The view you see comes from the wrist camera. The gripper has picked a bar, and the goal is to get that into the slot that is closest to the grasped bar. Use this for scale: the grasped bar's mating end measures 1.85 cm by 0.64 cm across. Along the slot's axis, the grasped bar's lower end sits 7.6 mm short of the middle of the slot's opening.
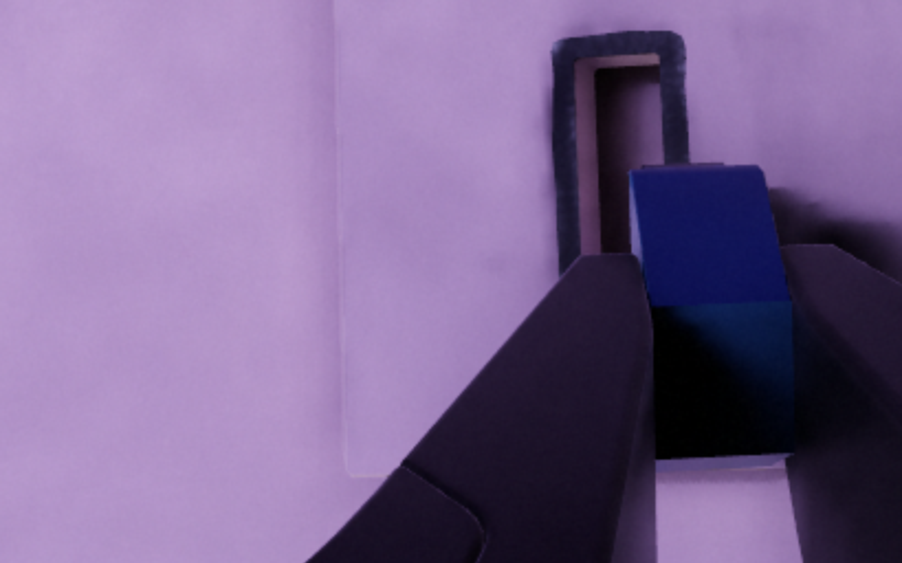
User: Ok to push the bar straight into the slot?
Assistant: No. Swing the bar's tail end 13° left and 12° up in the image, pivoting on its leading end. Shift the bar 7 mm left and 9 mm up in the image. Then slide it straight in.
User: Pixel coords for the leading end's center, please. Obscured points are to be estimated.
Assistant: (686, 280)
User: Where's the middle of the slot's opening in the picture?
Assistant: (620, 169)
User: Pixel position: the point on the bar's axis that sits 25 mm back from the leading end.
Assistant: (721, 377)
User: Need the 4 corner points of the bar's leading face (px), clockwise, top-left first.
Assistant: (641, 165), (723, 161), (729, 394), (648, 397)
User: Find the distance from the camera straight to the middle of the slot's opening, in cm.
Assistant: 13.3 cm
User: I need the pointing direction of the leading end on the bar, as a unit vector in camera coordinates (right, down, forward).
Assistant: [-0.05, -0.10, 0.99]
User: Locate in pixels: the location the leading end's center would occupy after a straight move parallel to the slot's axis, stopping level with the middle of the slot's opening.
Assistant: (698, 277)
